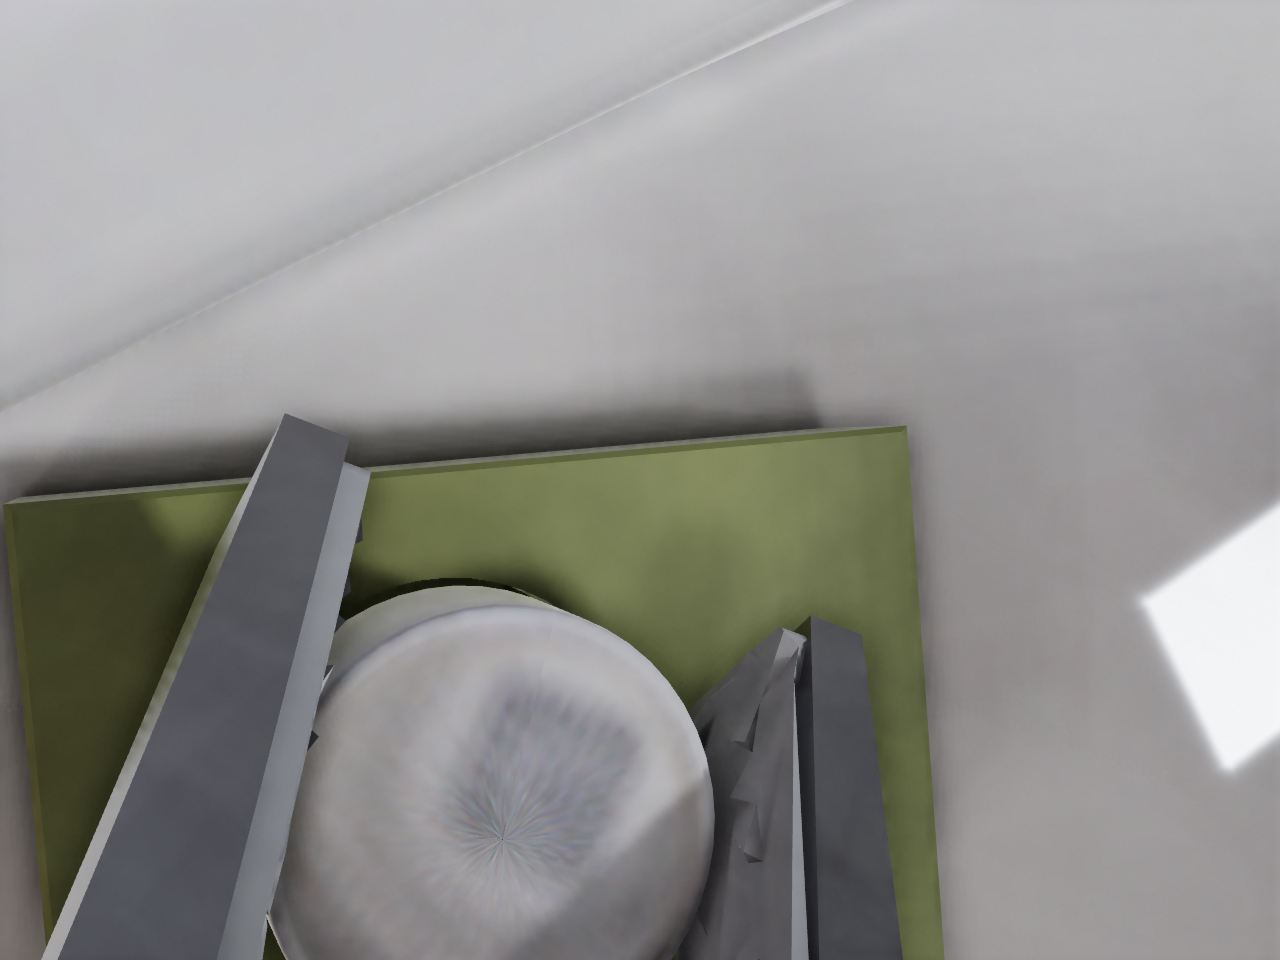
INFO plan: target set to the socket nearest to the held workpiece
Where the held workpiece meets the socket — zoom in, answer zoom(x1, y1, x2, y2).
zoom(0, 200, 760, 960)
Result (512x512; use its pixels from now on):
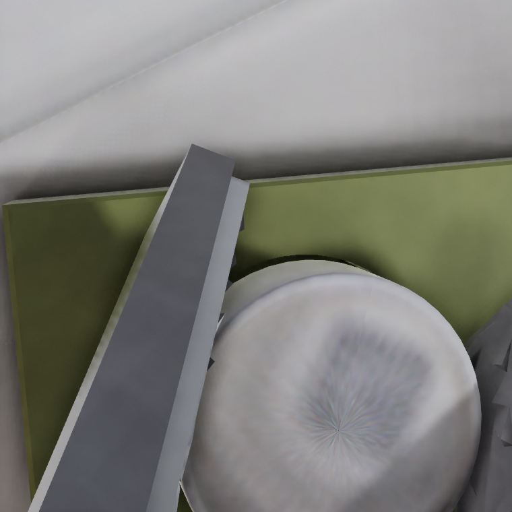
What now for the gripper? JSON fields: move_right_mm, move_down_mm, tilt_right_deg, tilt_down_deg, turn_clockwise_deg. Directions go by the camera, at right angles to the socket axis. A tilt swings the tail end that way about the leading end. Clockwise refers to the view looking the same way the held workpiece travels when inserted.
{"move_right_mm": 1.5, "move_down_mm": 1.5, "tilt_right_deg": -1, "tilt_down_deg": 0, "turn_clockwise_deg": 0}
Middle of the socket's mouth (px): (302, 394)
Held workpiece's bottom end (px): (306, 400)
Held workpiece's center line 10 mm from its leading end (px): (328, 421)
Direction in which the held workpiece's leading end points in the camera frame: [-0.33, -0.01, 0.94]
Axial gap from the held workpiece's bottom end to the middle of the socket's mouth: 9.9 mm
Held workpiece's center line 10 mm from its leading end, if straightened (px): (326, 422)
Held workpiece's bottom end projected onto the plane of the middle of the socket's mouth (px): (289, 382)
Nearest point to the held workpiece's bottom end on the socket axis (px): (320, 413)
